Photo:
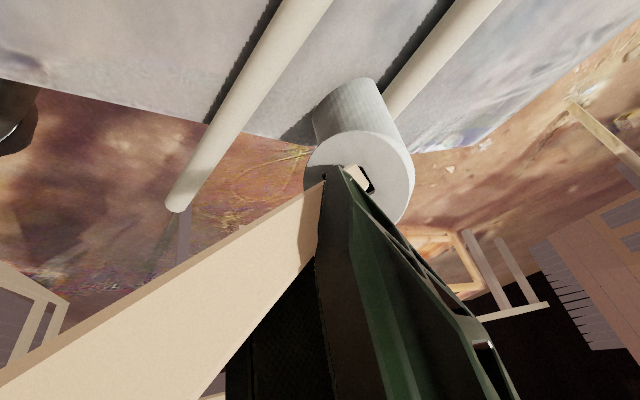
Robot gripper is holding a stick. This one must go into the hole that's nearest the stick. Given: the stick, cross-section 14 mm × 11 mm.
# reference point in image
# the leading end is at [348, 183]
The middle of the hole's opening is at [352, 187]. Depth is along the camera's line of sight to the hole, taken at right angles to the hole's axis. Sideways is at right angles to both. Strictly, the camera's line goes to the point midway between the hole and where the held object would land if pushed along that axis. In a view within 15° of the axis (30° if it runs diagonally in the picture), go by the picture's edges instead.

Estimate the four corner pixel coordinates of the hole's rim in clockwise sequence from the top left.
[329, 183], [360, 164], [376, 192], [344, 208]

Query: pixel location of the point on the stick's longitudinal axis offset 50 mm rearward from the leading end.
[293, 228]

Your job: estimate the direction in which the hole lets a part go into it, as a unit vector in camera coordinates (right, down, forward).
[0.38, -0.21, 0.90]

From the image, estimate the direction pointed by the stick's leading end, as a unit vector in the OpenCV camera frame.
[0.34, -0.26, 0.90]

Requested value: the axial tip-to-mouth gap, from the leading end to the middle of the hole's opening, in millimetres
2 mm

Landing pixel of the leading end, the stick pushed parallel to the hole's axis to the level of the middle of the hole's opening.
[350, 182]

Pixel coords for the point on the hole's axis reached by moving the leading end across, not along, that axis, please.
[350, 188]

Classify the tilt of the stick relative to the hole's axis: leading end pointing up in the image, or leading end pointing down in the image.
up

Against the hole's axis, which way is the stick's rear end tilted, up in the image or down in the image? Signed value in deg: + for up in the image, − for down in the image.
-4

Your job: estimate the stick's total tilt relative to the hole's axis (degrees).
4 deg
